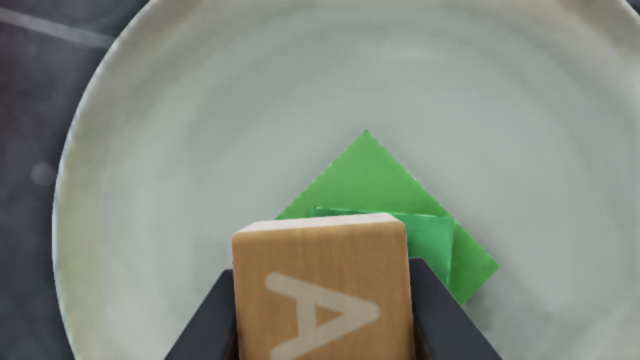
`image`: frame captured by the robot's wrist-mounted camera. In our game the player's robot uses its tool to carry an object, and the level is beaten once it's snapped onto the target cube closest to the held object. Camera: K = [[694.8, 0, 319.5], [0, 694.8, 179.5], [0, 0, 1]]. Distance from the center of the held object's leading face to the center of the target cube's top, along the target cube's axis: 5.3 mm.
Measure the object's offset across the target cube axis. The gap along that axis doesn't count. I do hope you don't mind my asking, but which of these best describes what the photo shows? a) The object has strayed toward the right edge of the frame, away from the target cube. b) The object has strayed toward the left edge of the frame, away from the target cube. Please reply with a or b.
b

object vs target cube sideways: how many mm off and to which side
10.9 mm, left

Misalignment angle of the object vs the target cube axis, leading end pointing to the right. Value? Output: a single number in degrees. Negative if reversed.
0

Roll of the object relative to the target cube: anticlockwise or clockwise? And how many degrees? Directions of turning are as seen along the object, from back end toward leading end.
8 degrees anticlockwise

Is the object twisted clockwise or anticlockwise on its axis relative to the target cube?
Anticlockwise

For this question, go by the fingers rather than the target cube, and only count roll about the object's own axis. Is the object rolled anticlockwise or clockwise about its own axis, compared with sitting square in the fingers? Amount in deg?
1 degree anticlockwise

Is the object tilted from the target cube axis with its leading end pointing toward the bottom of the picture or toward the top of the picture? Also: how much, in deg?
1 degree up

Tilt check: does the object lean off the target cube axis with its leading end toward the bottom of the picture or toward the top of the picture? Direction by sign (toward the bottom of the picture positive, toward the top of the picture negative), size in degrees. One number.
-1

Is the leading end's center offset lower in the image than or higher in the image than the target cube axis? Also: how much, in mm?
0.3 mm higher
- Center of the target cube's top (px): (377, 285)
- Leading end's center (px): (325, 287)
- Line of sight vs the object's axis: 9 degrees
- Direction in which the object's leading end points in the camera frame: [0.02, 0.00, 1.00]
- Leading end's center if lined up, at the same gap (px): (378, 288)
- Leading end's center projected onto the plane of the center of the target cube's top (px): (326, 283)
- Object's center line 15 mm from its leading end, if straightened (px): (324, 298)
